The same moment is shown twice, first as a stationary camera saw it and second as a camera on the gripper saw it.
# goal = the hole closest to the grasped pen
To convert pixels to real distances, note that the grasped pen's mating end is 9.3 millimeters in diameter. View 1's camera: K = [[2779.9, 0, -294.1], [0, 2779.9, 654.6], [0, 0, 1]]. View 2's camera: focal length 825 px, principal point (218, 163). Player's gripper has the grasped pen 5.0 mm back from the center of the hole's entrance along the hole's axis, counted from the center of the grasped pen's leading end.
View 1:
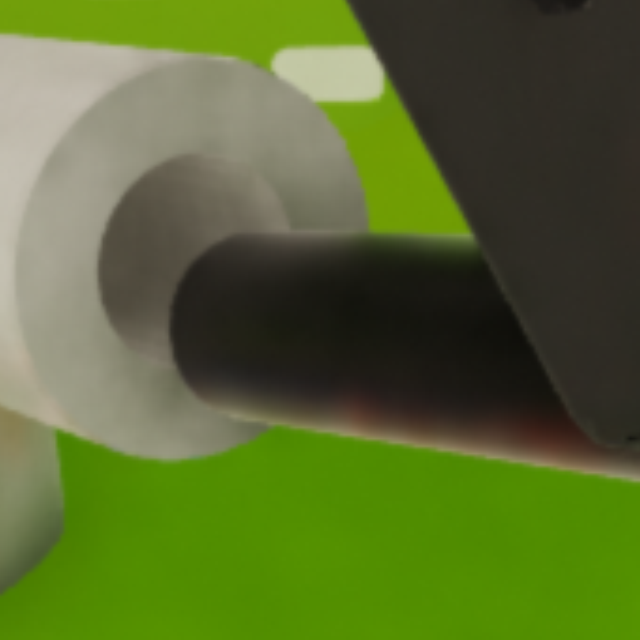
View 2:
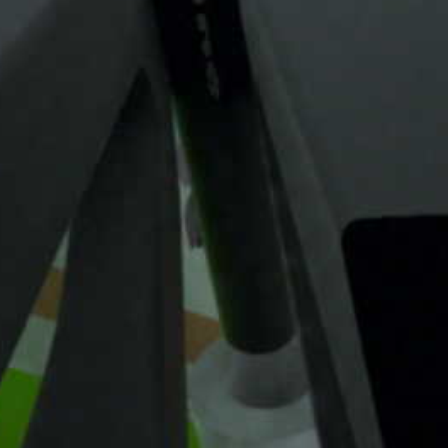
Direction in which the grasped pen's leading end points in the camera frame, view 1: [-0.29, -0.15, 0.94]
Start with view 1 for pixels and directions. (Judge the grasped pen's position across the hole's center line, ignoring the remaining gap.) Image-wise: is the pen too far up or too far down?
Too far down
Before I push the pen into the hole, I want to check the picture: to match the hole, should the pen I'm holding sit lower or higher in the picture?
higher
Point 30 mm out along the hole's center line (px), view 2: (225, 157)
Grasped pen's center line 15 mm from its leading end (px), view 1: (405, 338)
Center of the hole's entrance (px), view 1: (195, 262)
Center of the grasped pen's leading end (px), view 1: (246, 324)
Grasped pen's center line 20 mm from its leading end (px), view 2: (237, 196)
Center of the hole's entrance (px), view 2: (270, 374)
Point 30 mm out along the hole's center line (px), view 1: (544, 347)
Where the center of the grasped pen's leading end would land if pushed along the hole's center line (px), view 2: (267, 360)
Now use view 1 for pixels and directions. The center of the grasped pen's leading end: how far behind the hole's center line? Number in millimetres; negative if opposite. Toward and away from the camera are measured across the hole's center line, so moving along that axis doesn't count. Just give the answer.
0.9
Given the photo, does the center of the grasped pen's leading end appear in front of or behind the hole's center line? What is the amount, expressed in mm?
0.9 mm behind
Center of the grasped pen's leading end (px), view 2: (261, 329)
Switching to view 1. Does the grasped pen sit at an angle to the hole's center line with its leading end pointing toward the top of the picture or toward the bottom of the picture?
Down
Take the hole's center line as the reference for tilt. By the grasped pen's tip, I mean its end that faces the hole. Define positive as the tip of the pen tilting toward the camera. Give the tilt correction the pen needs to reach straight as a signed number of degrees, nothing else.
3
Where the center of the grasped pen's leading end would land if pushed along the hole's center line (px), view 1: (198, 311)
